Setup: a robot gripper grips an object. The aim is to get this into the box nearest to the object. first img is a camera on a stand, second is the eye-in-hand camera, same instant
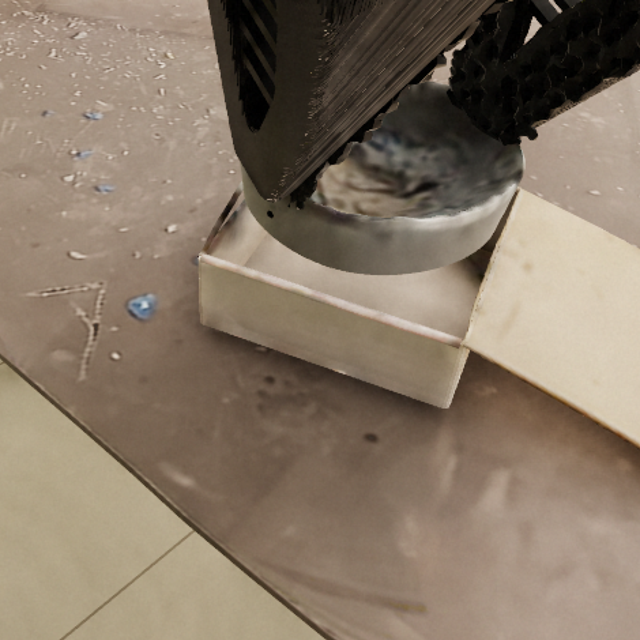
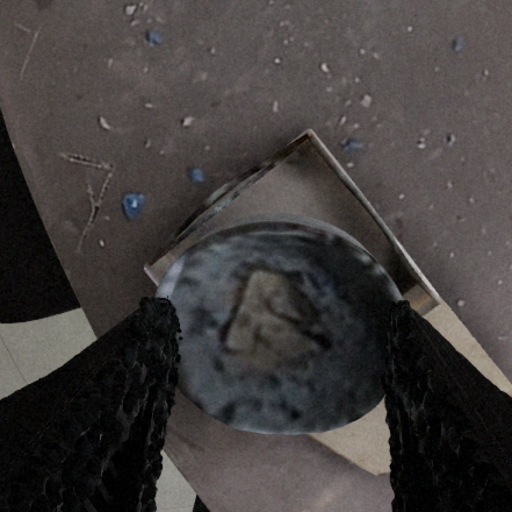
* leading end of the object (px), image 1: [368, 199]
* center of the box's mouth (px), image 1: [369, 222]
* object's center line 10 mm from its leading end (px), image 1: [376, 155]
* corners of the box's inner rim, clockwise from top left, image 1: [298, 134], [521, 191], [463, 339], [201, 256]
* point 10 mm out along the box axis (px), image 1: [376, 181]
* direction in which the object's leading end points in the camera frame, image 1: [-0.03, 0.71, 0.70]
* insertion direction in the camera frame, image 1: [-0.01, 0.72, 0.70]
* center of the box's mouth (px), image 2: [294, 290]
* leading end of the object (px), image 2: [279, 315]
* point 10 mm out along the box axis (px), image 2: [293, 308]
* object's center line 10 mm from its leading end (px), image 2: [278, 337]
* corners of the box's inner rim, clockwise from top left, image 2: [146, 268], [310, 138], [440, 305], [280, 412]
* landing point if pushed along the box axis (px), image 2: [281, 299]
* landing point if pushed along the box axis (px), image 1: [363, 233]
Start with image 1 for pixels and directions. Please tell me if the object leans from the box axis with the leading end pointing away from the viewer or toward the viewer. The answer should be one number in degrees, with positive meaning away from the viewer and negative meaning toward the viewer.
0
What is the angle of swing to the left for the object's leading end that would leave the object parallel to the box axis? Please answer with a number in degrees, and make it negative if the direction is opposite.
-1
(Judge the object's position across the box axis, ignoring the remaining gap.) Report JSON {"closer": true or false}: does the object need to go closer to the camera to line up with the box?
{"closer": false}
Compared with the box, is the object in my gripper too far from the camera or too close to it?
It's too close to the camera.
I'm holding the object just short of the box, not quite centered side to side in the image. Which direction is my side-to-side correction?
Rightward.
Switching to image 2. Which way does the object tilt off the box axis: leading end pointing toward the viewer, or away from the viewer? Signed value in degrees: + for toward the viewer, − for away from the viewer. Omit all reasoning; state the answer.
1
